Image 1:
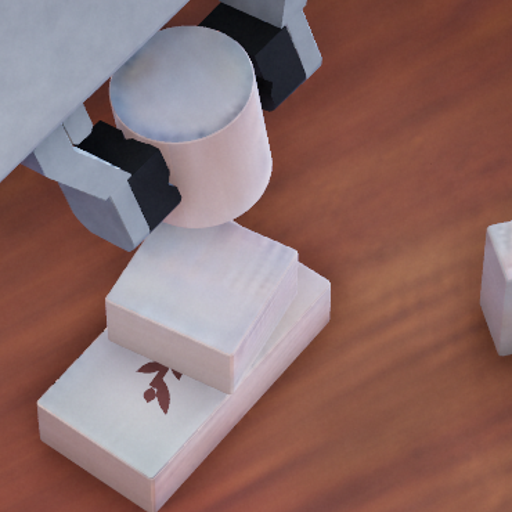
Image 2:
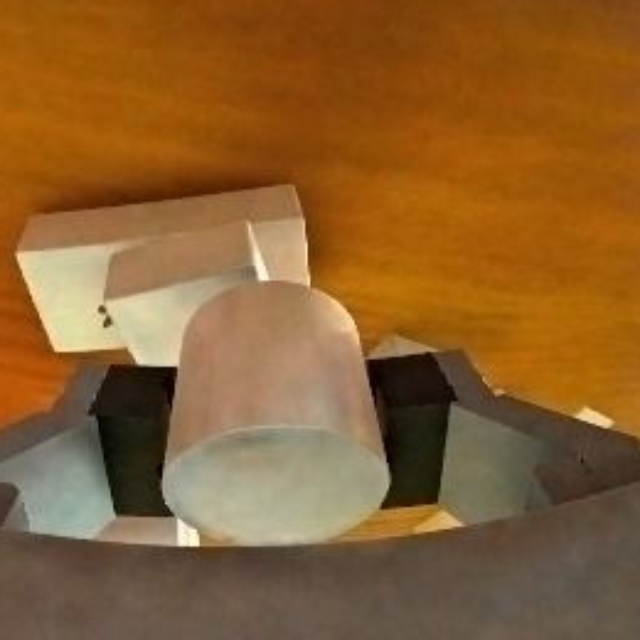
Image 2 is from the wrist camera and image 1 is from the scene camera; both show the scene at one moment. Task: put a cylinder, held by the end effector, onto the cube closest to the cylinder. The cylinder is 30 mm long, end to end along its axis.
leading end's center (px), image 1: [201, 170]
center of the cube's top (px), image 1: [201, 274]
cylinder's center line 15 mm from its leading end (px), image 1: [191, 127]
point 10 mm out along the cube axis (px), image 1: [201, 246]
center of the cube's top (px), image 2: [201, 339]
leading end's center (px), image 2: [270, 349]
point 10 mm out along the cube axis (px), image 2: [203, 377]
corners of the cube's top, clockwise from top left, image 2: [99, 301], [255, 262], [294, 368], [157, 399]
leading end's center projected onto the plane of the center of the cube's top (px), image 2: [261, 294]
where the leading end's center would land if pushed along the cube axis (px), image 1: [202, 211]
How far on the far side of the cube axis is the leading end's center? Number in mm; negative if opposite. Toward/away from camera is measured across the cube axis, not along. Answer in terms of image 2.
-10.4
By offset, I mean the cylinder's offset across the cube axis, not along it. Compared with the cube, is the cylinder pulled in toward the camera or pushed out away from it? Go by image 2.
Pulled in
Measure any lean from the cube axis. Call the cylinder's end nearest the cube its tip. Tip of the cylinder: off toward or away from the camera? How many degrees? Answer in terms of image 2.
Away, 5°
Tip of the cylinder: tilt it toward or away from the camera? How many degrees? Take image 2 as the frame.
Toward, 5°
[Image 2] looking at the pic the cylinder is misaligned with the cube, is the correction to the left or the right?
to the left
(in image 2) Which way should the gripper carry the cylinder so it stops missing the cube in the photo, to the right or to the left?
It should carry it to the left.
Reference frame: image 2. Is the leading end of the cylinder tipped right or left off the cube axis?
right
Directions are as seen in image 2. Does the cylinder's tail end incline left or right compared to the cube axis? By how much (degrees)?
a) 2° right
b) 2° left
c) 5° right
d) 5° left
d
